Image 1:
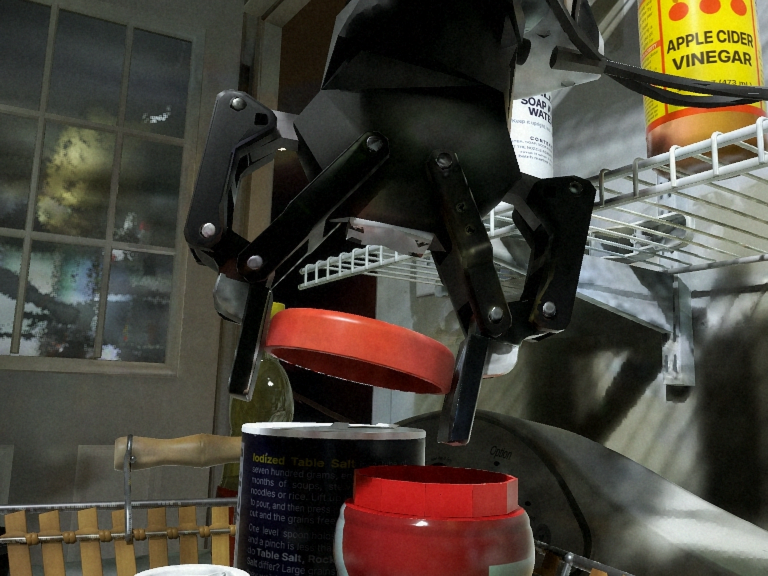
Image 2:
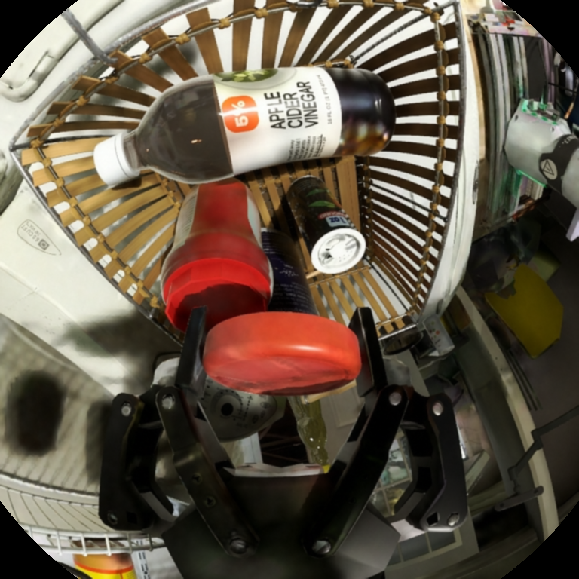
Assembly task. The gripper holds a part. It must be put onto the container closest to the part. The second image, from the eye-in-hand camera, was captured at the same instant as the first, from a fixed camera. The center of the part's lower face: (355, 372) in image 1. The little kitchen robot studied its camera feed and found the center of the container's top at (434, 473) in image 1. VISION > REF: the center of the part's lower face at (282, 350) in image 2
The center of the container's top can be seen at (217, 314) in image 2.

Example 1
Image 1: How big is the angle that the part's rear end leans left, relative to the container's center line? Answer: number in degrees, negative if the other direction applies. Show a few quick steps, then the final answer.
Leading end at (355, 372)
10 mm back along its center line: (362, 344)
If it were straight, that would be at (357, 343)
The difference has a component of 5.3 px right
At about 2.89 px/mm, that's 5.3 / 2.89 = 1.8 mm
Its rear end leans asin(1.8 / 10) = 10° that way, so its leading end points left
=> -10
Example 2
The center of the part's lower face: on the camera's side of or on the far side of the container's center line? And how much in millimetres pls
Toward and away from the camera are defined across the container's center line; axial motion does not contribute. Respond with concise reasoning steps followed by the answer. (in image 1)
Image 1: leading end at (355, 372), container at (434, 473)
Image 2: leading end at (282, 350), container at (217, 314)
Let g be the gap along the axis, d the offset away from image 1's camera, and s the offset to the right in image 1
s ≈ -28.7 mm
In image 1 it looks 32.2 mm out along the axis: 0.99 g + 0.1 d + 0.01 s = 32.2
In image 2 it looks 15.8 mm out along the axis: 0.8 g + 0.59 d + 0.05 s = 15.8
Solving: g = 34.6 mm, d = -17.7 mm
=> 17.7 mm to the camera's side
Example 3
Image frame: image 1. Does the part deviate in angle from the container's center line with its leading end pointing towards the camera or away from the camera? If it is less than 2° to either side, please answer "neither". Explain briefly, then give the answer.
If it were straight, the part would be seen about 92° from end-on
It's seen about 97° from end-on
Its rear end leans 97 - 92 = 5° away from the camera, so its leading end points towards the camera
=> Towards
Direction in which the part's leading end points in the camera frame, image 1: [-0.22, 0.94, -0.24]
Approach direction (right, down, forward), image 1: [-0.04, 0.99, -0.16]
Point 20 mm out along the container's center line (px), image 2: (217, 346)
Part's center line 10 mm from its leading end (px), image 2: (281, 372)
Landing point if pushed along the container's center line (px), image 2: (270, 291)
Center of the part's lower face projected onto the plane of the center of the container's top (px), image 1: (351, 475)
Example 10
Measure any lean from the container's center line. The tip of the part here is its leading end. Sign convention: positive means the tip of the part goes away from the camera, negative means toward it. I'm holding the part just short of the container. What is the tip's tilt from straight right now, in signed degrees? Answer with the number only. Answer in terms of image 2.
-5
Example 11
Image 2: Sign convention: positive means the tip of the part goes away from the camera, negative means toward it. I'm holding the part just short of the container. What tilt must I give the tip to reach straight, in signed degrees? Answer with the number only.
5
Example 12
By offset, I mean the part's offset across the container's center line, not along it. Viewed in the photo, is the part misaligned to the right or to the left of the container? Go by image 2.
Right
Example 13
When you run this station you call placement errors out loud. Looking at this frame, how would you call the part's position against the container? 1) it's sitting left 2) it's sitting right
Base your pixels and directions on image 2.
2
